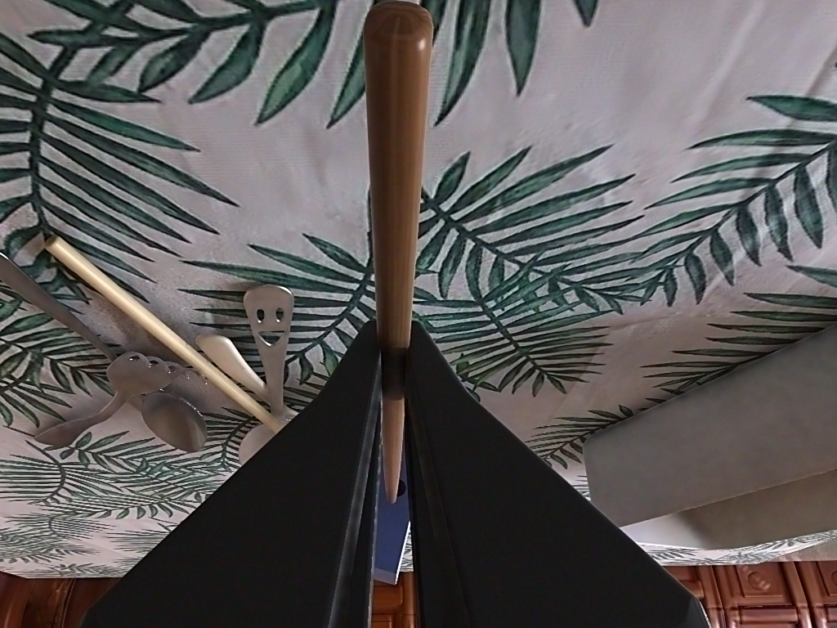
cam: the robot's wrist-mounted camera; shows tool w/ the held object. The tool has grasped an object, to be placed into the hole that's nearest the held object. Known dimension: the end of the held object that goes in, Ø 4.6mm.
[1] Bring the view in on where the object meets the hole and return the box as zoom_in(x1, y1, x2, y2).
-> zoom_in(350, 460, 450, 560)
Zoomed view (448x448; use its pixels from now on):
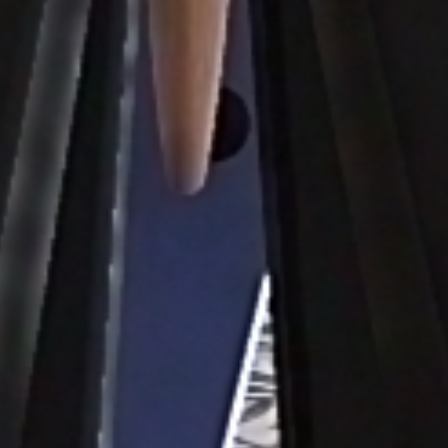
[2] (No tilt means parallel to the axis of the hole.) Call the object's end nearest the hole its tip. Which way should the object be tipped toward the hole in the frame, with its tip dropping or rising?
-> dropping
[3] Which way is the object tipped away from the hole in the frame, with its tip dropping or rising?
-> rising
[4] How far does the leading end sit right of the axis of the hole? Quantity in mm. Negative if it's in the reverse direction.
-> -2
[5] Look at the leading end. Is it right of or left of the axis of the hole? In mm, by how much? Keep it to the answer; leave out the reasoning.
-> 2 mm left
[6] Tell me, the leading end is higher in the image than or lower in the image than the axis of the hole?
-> lower
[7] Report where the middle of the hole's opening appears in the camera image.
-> (211,123)
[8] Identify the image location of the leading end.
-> (185,176)
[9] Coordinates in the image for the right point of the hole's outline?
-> (250,123)
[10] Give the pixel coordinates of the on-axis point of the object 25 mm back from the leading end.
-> (186,125)
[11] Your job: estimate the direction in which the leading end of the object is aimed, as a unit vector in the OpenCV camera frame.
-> [-0.04, 0.46, 0.89]
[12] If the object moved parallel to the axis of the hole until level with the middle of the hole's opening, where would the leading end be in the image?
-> (185,189)
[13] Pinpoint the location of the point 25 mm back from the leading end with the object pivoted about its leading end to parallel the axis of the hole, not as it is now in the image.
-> (188,100)
